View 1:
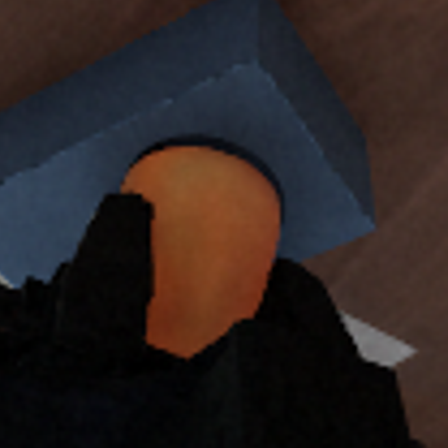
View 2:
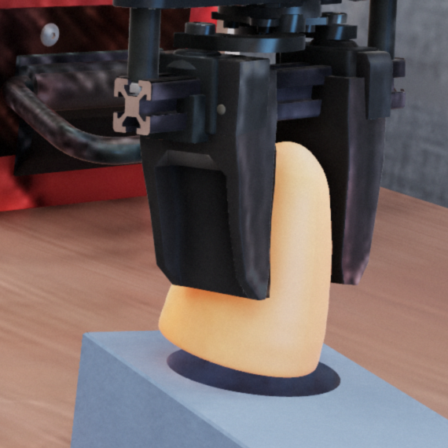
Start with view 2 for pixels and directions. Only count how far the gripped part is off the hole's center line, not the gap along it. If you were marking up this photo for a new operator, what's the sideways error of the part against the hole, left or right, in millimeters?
Left, 4.3 mm

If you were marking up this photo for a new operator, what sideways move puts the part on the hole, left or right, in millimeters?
Right, 4.3 mm

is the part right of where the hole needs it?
no

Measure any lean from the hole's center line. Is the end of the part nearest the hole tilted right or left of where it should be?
left

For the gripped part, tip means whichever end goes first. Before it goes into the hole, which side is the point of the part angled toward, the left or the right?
It's angled toward the left.

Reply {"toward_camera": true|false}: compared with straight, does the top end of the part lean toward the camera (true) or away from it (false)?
{"toward_camera": true}
